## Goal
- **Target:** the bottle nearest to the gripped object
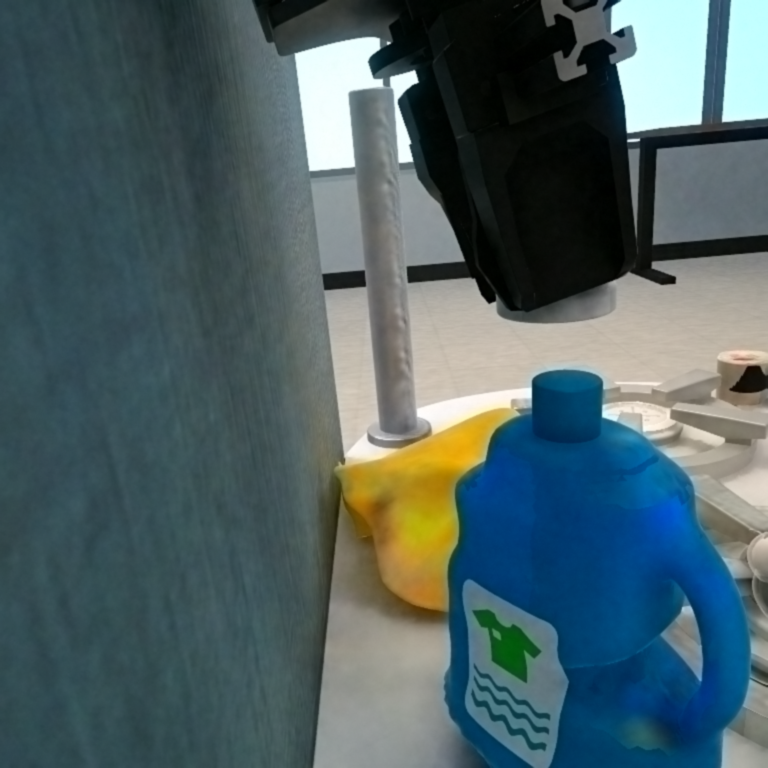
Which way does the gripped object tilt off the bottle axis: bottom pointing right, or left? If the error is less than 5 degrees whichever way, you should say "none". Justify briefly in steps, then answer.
Bottom at (555, 310)
10 mm back along its center line: (554, 263)
If it were straight, that would be at (555, 263)
The difference has a component of 0.6 px left
At about 4.91 px/mm, that's 0.6 / 4.91 = 0.1 mm
Its upper end leans asin(0.1 / 10) = 1° that way, so its bottom points right
Final answer: none

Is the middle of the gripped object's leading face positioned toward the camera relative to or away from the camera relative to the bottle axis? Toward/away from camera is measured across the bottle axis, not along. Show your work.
Bottom at (555, 310), bottle at (566, 379)
Gap along the axis ≈ 16.0 mm
Pushed straight on, it lands at (555, 380)
Its miss has a component of 1.6 px toward the camera
Scale that way ≈ 1.43 px/mm
Offset = 1.6 / 1.43 = 1.1 mm
Final answer: toward
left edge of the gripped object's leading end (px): (496, 312)
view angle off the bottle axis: 71 degrees
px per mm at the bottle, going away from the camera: 1.4
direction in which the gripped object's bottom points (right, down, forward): [0.10, 0.95, 0.31]
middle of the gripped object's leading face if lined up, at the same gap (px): (567, 308)
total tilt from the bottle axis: 1 degree
